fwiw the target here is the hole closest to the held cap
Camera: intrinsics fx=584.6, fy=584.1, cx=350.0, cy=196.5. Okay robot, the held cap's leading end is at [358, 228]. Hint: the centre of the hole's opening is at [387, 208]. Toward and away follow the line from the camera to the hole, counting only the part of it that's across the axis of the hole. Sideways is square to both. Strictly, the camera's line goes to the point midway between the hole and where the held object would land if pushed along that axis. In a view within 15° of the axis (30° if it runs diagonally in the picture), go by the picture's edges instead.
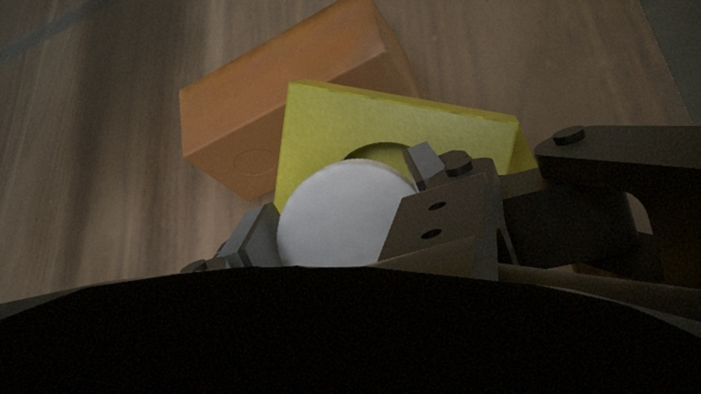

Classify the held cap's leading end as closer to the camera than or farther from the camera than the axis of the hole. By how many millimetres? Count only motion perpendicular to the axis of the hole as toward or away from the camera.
2.2 mm closer
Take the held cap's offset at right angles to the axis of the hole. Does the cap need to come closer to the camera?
No.
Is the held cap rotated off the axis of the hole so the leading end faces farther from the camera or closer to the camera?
Farther
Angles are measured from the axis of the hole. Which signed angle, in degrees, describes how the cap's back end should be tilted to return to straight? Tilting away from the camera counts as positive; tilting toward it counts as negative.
+10.7°
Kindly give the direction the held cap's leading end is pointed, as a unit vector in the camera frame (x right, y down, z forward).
[0.07, -0.11, 0.99]
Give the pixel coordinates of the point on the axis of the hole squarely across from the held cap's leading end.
[367, 242]
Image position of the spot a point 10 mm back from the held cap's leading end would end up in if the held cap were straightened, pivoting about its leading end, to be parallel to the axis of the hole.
[350, 239]
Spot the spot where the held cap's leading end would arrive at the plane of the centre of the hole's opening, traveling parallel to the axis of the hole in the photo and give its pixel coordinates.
[379, 195]
